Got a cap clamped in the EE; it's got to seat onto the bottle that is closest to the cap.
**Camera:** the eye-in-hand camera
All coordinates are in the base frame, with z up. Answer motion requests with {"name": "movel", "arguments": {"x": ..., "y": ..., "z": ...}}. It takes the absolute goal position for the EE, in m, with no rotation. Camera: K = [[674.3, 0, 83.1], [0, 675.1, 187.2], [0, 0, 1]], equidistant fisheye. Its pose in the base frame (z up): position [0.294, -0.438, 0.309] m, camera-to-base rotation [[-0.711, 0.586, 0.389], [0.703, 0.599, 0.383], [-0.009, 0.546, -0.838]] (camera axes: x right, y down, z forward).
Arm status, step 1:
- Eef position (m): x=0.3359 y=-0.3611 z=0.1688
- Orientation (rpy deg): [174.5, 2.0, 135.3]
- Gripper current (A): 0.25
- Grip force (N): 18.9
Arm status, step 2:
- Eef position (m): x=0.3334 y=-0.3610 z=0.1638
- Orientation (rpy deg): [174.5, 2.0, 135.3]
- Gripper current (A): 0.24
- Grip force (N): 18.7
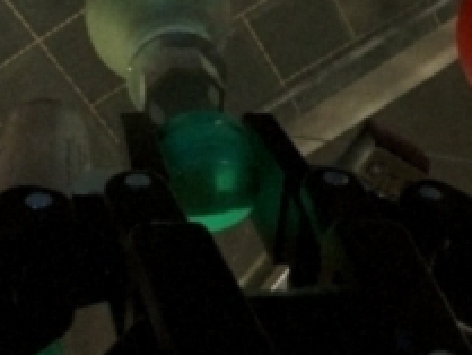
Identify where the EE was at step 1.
x=0.3359 y=-0.3611 z=0.1688

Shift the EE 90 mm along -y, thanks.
{"name": "movel", "arguments": {"x": 0.3334, "y": -0.4510, "z": 0.1638}}

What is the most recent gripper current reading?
0.24 A

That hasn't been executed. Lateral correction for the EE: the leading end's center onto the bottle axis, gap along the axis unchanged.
{"name": "movel", "arguments": {"x": 0.3291, "y": -0.3700, "z": 0.1638}}
